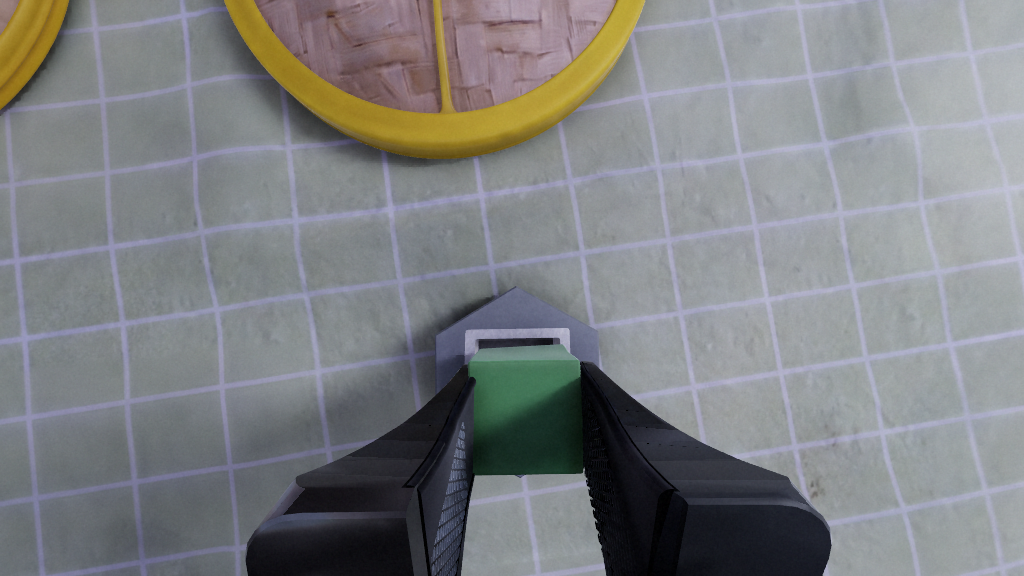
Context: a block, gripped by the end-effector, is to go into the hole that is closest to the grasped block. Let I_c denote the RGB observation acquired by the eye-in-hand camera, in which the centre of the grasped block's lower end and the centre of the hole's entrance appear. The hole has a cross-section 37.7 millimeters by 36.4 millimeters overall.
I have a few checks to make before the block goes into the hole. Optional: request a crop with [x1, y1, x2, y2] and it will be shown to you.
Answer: [420, 290, 590, 460]
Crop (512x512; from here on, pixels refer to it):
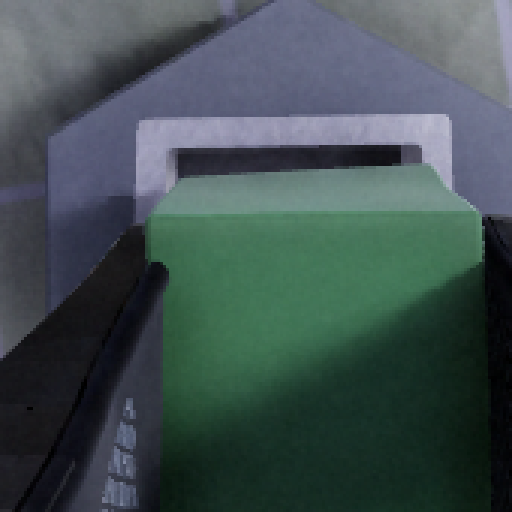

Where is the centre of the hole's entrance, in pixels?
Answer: (295, 274)

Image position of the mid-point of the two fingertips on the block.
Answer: (313, 287)

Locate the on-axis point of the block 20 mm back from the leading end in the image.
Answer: (314, 340)

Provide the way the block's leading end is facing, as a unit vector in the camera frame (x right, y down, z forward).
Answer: [0.01, 0.05, 1.00]

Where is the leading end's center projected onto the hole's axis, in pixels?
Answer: (297, 285)

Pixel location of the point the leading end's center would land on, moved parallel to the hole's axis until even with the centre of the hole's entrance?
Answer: (307, 284)

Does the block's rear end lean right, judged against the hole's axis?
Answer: no

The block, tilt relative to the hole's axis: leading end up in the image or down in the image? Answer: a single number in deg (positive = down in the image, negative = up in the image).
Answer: 0.2

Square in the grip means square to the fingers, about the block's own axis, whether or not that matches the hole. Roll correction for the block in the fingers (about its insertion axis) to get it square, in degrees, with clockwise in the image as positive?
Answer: 2.1°

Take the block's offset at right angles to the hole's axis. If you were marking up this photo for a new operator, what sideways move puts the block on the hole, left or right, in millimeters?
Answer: Left, 1.7 mm

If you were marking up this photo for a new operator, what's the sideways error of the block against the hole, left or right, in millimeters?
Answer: Right, 1.7 mm

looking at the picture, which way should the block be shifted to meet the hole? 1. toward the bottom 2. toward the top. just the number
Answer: 2
